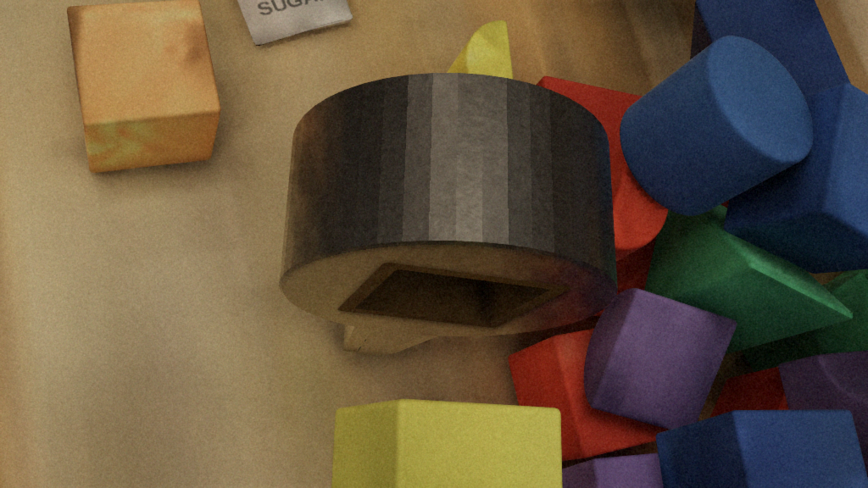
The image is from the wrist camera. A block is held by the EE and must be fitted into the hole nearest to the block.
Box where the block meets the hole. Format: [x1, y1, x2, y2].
[290, 18, 760, 488]
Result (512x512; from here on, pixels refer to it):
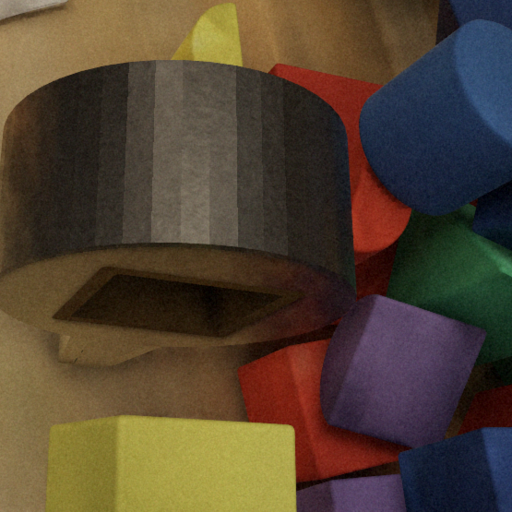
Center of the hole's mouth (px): x=171, y=306
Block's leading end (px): x=167, y=424
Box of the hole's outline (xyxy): [69, 273, 284, 333]
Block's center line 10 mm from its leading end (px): x=166, y=477
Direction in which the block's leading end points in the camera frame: [0.02, -0.96, 0.27]
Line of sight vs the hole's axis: 74 deg
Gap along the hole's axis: 28.1 mm
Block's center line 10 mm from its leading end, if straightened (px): x=166, y=477
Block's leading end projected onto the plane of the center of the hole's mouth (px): x=169, y=286

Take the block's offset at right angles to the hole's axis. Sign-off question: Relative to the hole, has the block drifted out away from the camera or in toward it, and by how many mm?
In toward the camera, 15.5 mm

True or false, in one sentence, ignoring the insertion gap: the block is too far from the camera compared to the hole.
False, it is not too far from the camera.

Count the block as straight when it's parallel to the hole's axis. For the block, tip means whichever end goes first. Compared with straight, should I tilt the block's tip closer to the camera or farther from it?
Farther from the camera.

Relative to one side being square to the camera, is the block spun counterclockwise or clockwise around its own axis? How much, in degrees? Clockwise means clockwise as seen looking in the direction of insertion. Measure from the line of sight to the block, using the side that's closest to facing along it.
28 deg clockwise

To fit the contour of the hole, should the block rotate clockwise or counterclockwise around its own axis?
Counterclockwise

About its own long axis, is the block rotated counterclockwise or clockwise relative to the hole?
Clockwise
